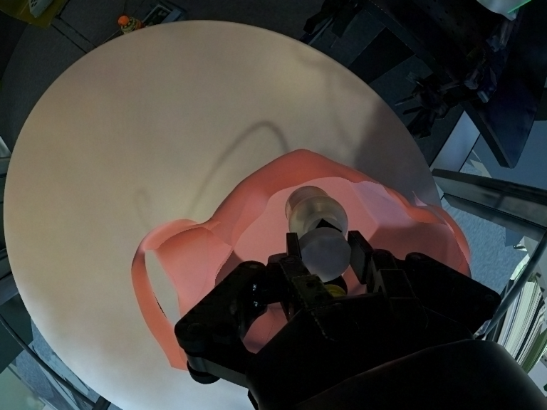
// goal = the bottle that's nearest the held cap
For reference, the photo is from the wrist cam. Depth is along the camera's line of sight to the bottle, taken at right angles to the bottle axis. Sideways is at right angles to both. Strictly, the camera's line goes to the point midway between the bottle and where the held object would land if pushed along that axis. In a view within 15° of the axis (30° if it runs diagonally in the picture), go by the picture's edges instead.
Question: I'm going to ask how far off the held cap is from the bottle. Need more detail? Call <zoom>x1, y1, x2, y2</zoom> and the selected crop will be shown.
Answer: <zoom>260, 210, 360, 310</zoom>
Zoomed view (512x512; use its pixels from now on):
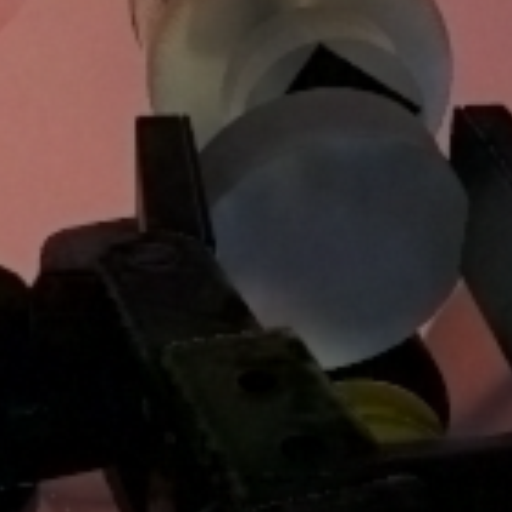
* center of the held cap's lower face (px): (312, 210)
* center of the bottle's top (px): (334, 129)
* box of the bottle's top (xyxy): [240, 38, 425, 216]
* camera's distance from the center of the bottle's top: 20.1 cm
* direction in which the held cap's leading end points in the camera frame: [-0.07, -0.40, 0.91]
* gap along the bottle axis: 27.3 mm
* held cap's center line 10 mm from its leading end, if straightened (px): (326, 240)
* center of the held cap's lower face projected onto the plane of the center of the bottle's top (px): (279, 141)

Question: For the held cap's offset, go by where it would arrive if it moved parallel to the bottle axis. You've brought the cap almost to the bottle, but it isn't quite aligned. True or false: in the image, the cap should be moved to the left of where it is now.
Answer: False

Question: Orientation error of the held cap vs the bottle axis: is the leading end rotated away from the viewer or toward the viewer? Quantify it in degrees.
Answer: 11° toward
